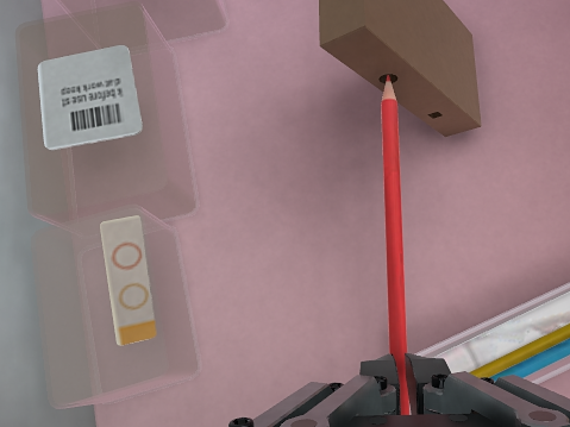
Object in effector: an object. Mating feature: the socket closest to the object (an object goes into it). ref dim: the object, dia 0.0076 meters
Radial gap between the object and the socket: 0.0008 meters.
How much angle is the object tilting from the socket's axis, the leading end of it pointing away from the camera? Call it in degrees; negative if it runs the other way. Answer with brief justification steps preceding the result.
If it were straight, the object would be seen about 60° from end-on
It's seen about 64° from end-on
Its tail end leans 64 - 60 = 4° farther from the camera, so its leading end points closer to the camera
=> -4
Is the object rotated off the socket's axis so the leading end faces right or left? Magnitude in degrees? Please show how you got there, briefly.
Leading end at [388, 75]
50 mm back along its center line: [391, 179]
If it were straight, that would be at [393, 177]
The difference has a component of 1.8 px left
At about 2.27 px/mm, that's 1.8 / 2.27 = 0.8 mm
Its tail end leans asin(0.8 / 50) = 1° that way, so its leading end points right
=> 1 degree right
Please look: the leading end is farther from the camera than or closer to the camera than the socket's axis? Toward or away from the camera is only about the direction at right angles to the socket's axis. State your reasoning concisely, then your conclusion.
Leading end at [388, 75], socket at [388, 78]
Gap along the axis ≈ 1.9 mm
Pushed straight in, it lands at [387, 71]
Its miss has a component of 7.4 px closer to the camera
Scale that way ≈ 1.1 px/mm
Offset = 7.4 / 1.1 = 6.7 mm
=> closer
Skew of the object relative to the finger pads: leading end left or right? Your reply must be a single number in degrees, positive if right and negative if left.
0
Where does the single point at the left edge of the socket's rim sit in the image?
[378, 79]
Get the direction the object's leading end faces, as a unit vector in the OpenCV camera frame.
[-0.03, -0.98, 0.19]
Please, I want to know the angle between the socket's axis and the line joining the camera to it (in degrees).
60
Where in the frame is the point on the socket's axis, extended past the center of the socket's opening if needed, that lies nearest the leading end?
[388, 82]
